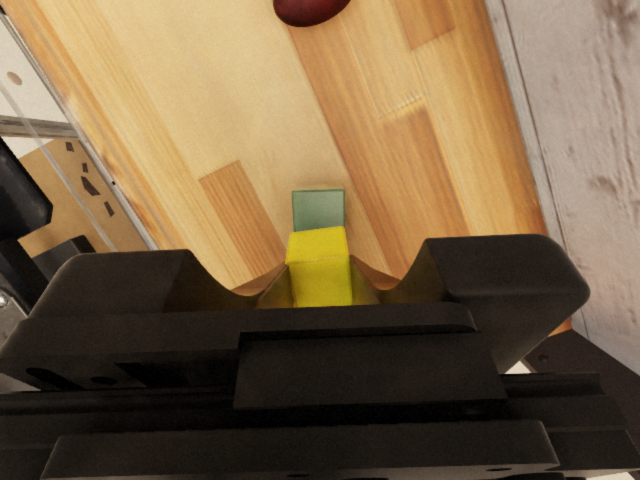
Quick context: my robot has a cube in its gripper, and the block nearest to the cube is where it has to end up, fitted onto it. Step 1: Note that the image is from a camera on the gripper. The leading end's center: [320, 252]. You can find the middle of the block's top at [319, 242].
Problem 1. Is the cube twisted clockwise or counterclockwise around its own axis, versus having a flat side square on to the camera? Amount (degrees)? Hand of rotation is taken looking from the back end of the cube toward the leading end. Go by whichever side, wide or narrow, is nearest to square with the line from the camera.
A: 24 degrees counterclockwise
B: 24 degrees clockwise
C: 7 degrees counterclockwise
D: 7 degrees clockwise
C
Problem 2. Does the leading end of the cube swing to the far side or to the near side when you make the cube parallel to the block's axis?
far side
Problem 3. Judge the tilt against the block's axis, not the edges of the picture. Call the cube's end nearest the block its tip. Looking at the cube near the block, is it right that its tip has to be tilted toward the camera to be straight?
No
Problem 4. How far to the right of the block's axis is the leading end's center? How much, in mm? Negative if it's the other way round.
0.2
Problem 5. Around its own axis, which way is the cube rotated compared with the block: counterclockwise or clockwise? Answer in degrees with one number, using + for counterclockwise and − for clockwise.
6
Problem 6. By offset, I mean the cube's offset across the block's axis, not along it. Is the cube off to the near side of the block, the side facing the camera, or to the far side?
far
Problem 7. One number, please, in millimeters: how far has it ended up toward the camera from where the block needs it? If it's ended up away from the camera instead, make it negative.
-1.6 mm
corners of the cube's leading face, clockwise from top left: [289, 231], [344, 224], [349, 272], [299, 278]
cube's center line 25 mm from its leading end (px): [321, 280]
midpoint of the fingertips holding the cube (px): [319, 262]
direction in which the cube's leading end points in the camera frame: [-0.01, -0.49, 0.87]
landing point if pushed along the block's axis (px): [320, 244]
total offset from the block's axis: 1.6 mm
